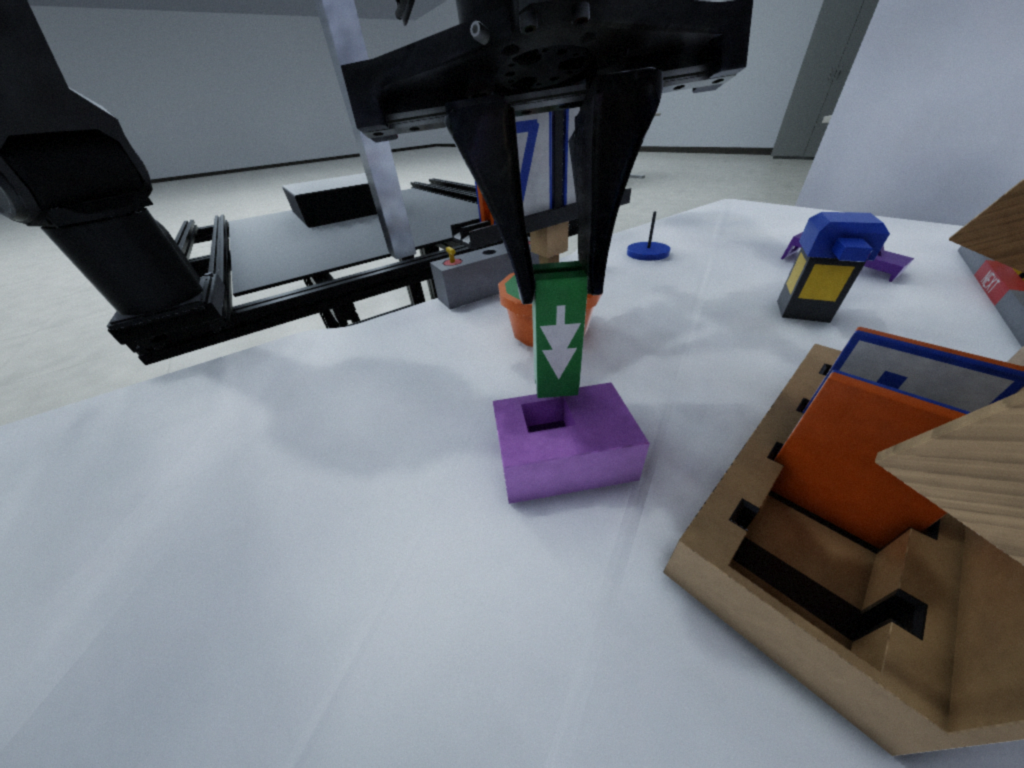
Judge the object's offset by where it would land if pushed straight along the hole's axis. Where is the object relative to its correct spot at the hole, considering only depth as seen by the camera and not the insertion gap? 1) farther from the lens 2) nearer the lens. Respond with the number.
1
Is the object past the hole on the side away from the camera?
Yes
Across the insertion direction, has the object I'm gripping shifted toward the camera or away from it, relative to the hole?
It has shifted away from the camera.
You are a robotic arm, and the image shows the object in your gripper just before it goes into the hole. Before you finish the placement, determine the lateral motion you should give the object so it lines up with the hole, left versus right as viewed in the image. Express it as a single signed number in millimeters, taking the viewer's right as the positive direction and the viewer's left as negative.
-4.7 mm
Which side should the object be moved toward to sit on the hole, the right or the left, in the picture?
left
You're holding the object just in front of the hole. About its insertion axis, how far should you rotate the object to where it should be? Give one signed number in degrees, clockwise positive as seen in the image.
-6°
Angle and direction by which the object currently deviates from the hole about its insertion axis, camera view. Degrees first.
6° clockwise
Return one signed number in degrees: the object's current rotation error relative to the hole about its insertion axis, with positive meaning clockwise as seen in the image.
6
